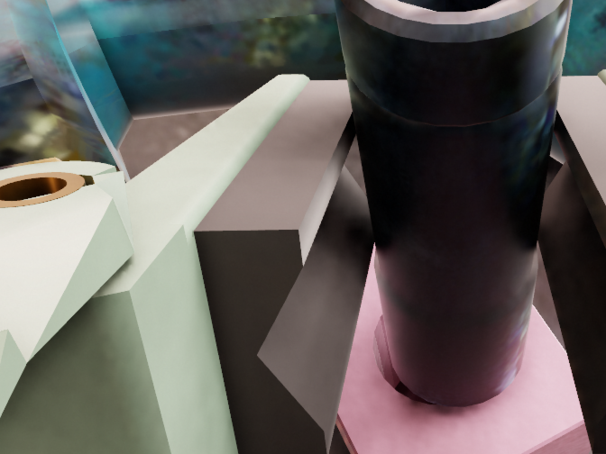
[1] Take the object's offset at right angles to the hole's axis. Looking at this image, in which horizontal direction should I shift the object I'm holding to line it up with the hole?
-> To the left.

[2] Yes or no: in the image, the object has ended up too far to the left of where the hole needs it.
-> No

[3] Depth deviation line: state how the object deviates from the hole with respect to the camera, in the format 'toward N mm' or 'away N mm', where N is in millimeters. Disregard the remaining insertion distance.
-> toward 2 mm

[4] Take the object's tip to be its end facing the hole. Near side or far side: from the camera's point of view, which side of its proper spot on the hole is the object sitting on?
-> Near side

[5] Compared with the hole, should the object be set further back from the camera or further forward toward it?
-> Further back
